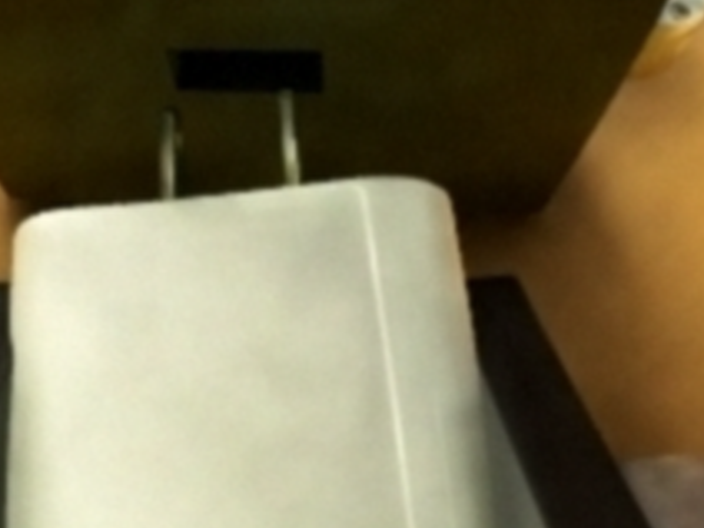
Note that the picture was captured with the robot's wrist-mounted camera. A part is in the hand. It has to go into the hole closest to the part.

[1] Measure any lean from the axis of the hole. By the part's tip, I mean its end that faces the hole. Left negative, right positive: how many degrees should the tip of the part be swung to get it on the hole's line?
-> 7°

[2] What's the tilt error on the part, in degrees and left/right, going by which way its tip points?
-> 7° left

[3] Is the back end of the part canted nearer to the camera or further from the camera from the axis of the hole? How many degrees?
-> Further, 1 degree

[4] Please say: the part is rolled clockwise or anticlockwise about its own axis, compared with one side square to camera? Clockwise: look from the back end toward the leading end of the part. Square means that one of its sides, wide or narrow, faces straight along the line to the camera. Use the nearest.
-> Anticlockwise

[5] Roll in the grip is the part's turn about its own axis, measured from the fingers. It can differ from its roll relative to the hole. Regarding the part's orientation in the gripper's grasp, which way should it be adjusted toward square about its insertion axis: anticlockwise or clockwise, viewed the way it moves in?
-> Clockwise

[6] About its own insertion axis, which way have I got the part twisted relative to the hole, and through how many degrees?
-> Counterclockwise, through 6 degrees.

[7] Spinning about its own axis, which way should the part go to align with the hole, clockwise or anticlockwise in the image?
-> It should go clockwise.

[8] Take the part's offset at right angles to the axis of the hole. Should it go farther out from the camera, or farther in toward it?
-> Farther in toward the camera, 4.6 mm.

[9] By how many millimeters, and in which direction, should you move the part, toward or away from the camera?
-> 4.6 mm toward the camera

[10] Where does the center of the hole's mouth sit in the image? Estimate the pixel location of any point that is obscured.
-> (246, 71)

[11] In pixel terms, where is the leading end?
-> (229, 104)

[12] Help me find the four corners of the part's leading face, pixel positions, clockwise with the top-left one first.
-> (160, 99), (290, 83), (297, 109), (173, 124)

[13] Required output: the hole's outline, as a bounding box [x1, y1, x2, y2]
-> [165, 48, 324, 93]

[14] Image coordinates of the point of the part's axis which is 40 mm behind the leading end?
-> (250, 479)

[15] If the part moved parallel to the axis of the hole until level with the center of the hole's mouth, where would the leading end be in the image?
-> (230, 92)

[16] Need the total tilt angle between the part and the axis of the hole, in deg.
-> 7 degrees
